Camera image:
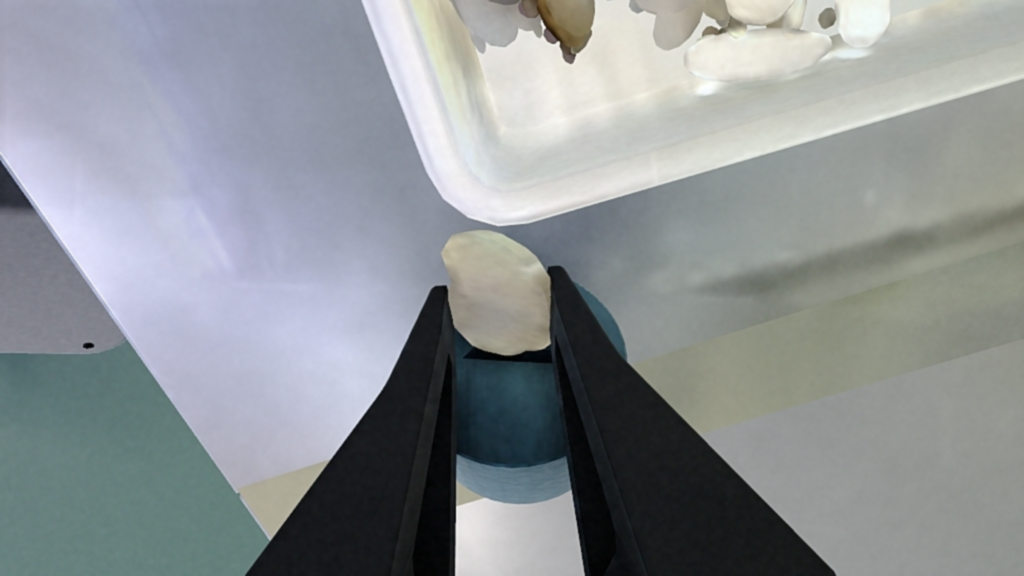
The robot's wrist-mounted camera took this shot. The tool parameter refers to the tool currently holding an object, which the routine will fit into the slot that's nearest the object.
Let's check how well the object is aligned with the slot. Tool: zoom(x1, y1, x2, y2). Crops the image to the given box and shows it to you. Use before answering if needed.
zoom(440, 180, 650, 390)
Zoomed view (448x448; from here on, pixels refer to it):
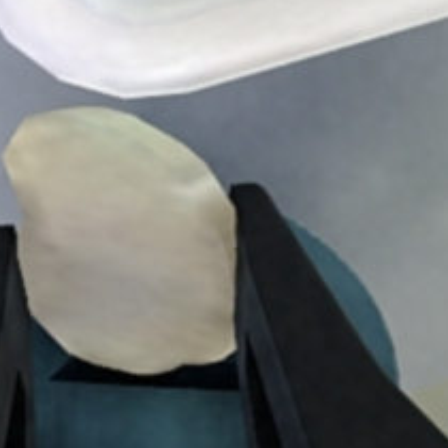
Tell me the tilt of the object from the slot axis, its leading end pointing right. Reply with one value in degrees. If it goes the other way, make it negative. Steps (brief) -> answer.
Leading end at (158, 367)
30 mm back along its center line: (115, 224)
If it were straight, that would be at (142, 221)
The difference has a component of 27.1 px left
At about 9.97 px/mm, that's 27.1 / 9.97 = 2.7 mm
Its back end leans asin(2.7 / 30) = 5° that way, so its leading end points right
Answer: +5
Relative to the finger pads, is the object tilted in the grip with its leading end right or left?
Right
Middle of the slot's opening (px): (159, 372)
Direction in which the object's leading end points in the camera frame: [0.15, 0.58, 0.80]
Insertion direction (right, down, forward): [0.06, 0.59, 0.81]
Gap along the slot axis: 1.3 mm
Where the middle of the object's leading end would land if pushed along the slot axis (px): (159, 372)
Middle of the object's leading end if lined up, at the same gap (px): (158, 367)
